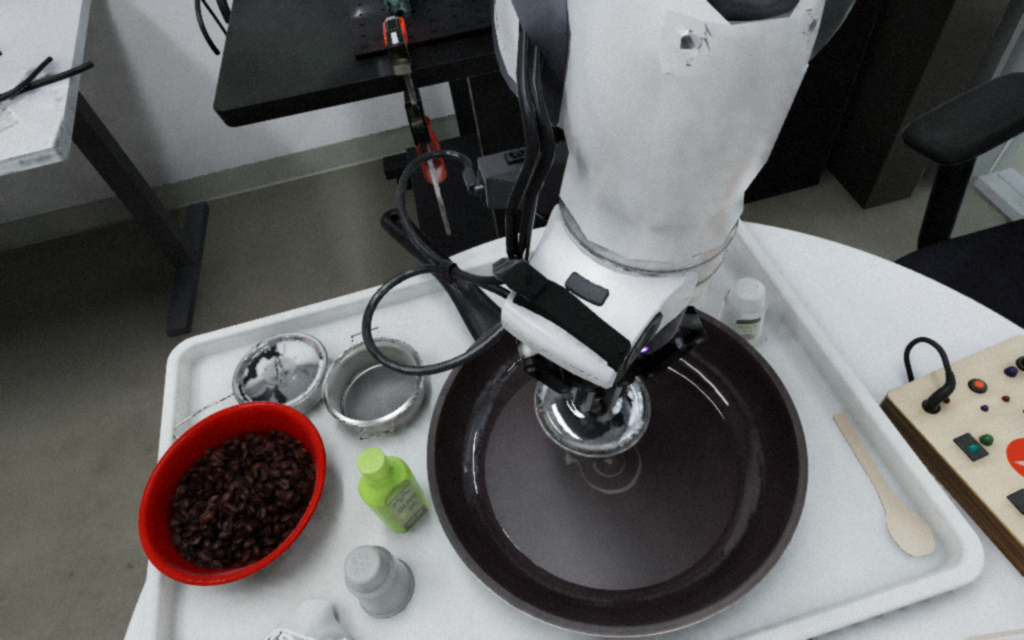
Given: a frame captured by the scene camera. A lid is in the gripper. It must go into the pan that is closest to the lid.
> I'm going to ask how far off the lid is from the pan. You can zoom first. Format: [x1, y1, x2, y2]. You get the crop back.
[394, 10, 1024, 640]
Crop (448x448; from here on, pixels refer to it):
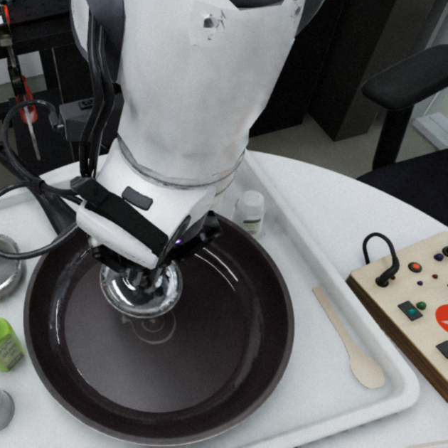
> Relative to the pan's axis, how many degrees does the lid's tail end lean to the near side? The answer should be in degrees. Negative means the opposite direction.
2
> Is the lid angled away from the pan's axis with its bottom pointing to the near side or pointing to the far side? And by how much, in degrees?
Far side, 2°
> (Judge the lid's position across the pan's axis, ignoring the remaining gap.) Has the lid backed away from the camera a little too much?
Yes
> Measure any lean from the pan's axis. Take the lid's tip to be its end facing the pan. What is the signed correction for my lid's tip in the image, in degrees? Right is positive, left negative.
7°
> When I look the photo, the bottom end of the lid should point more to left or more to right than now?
right
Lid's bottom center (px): (140, 279)
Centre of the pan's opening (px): (151, 299)
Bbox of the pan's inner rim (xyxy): [29, 201, 287, 438]
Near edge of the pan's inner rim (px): (154, 438)
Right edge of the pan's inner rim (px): (285, 302)
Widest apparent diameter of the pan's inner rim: 260 px
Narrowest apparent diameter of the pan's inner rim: 234 px
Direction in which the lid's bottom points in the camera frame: [-0.01, 0.57, 0.82]
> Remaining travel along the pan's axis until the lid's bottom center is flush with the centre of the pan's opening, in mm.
Can't tell exactly from this far: about 0 to 50 mm. A closer look would help.
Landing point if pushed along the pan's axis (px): (141, 292)
